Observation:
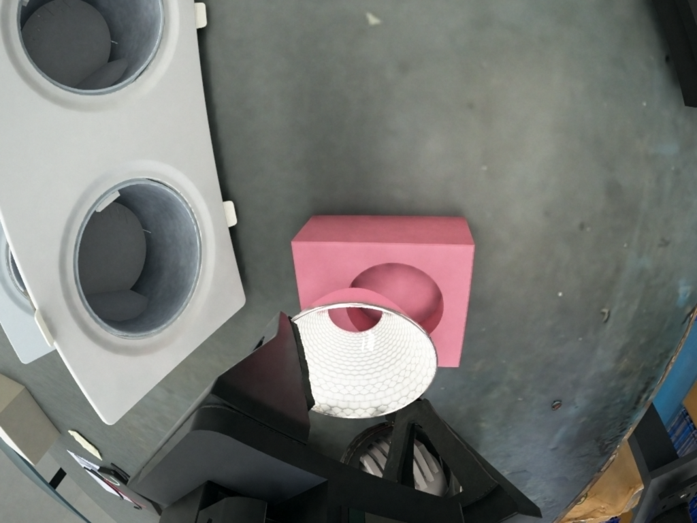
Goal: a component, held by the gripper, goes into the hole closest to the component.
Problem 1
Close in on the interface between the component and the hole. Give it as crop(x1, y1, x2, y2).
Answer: crop(180, 190, 450, 460)
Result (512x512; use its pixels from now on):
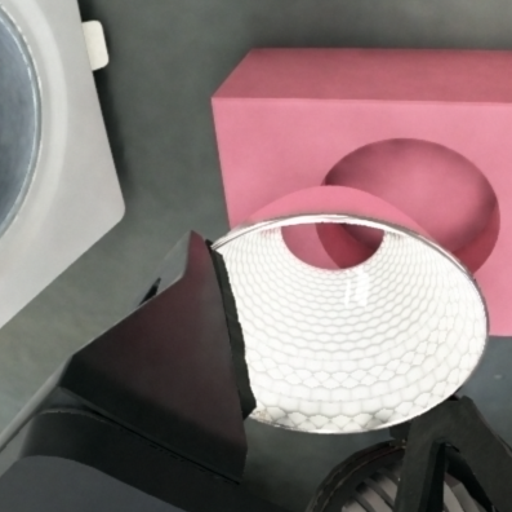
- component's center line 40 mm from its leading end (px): [327, 341]
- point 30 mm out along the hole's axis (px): [397, 288]
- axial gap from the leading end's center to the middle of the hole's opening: 1.2 cm
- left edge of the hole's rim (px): [314, 202]
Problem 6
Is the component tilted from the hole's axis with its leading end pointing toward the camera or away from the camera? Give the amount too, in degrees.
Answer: toward, 3 deg
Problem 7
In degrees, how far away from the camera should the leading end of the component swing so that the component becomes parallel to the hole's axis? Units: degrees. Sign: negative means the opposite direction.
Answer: 3
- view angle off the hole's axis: 34 deg
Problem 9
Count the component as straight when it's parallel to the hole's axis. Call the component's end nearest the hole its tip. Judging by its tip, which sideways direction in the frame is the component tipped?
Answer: Left
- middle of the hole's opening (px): [406, 222]
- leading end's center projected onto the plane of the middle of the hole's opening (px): [339, 206]
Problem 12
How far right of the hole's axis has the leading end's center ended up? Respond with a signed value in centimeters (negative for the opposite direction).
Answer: -2.0
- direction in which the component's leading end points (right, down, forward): [0.04, -0.51, 0.86]
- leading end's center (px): [332, 231]
